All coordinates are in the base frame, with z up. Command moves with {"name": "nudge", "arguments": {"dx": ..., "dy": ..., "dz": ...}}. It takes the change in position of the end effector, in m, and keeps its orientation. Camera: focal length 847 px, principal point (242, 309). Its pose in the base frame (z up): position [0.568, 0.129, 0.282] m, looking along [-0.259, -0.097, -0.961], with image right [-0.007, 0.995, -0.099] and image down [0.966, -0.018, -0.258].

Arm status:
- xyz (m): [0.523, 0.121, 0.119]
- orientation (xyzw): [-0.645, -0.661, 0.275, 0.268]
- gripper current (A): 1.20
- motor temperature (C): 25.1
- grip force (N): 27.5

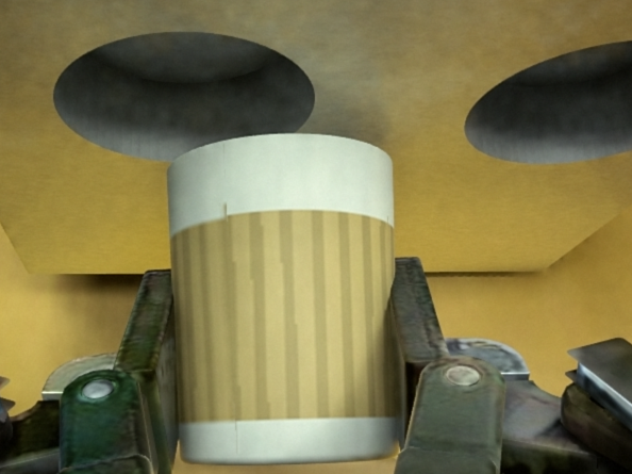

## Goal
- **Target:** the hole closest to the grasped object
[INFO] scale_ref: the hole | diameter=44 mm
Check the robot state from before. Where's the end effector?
[0.523, 0.121, 0.119]
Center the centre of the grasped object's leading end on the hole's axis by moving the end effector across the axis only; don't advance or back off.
{"name": "nudge", "arguments": {"dx": 0.001, "dy": -0.015, "dz": 0.020}}
